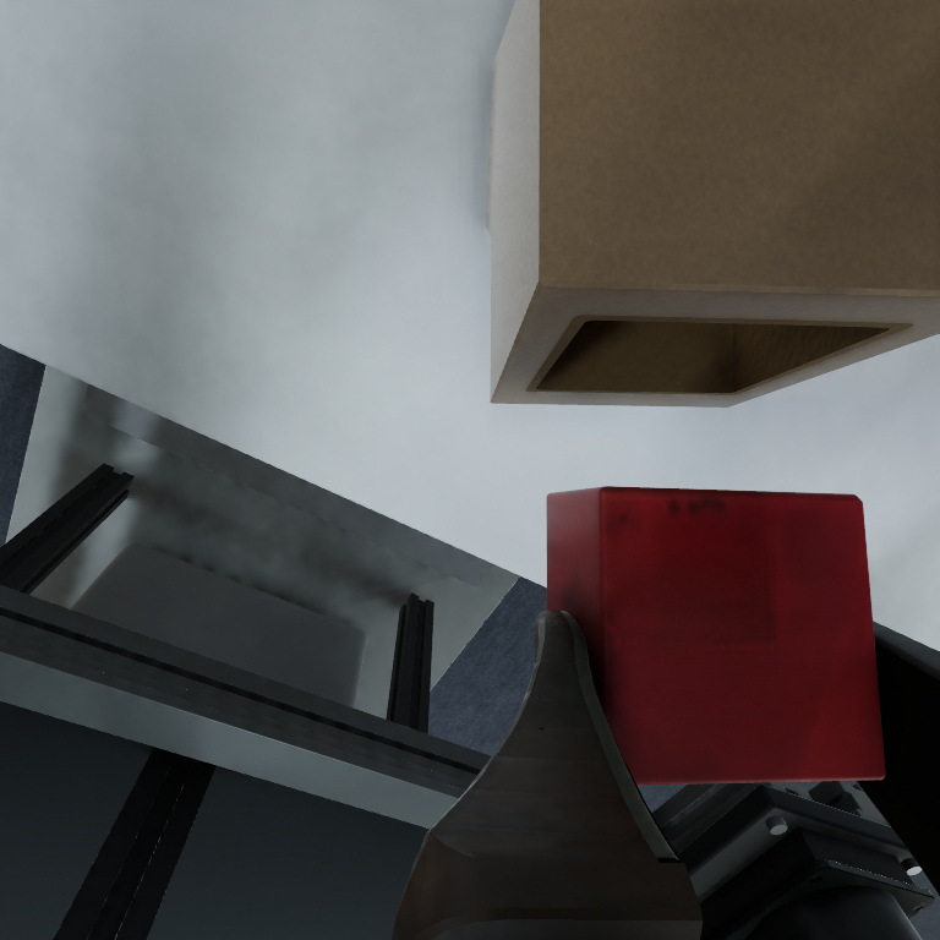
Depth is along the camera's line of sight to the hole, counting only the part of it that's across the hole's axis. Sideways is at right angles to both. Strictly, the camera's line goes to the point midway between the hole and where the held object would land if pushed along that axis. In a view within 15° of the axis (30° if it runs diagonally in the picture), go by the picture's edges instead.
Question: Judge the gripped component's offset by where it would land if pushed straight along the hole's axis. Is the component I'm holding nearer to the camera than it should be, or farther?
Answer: It's farther than it should be.
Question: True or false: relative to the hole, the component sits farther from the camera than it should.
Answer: True
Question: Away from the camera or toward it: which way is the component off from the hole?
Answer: away
